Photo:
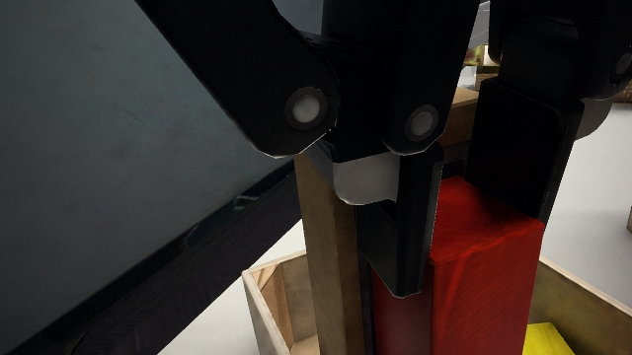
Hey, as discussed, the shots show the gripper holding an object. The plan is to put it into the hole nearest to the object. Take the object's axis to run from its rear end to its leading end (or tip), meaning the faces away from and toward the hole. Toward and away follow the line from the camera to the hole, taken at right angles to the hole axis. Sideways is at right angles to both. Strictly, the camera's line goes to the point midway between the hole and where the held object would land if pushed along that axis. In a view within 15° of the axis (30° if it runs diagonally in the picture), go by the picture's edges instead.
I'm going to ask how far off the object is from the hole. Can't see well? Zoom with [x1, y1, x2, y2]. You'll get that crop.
[320, 45, 630, 355]
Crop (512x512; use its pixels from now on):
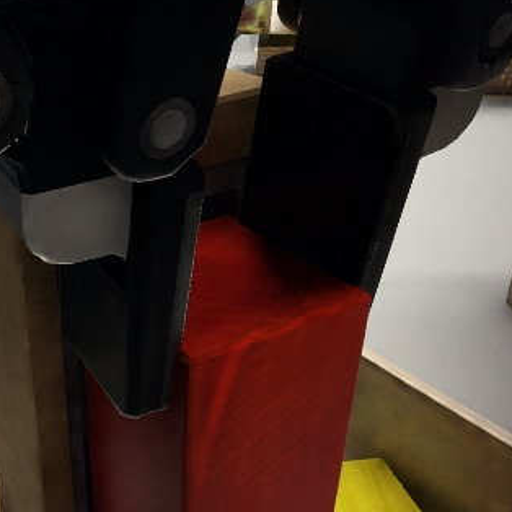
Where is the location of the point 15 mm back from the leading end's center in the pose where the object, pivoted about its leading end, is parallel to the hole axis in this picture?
(210, 427)
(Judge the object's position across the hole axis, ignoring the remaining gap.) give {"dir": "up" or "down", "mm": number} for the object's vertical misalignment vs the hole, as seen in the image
{"dir": "down", "mm": 1.9}
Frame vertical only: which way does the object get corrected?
Toward the top
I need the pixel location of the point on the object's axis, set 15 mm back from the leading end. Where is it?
(208, 429)
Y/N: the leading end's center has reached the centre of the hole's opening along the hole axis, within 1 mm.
Yes
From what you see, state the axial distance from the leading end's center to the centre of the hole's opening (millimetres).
0.7
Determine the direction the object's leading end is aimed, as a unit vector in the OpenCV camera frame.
[-0.36, -0.38, 0.85]
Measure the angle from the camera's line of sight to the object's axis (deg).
50.1
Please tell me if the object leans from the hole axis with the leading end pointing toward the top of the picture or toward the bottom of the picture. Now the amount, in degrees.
1.7° up
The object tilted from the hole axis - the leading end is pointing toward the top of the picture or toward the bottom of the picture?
Up
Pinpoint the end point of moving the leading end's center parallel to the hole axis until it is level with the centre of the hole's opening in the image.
(152, 372)
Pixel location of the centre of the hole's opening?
(157, 363)
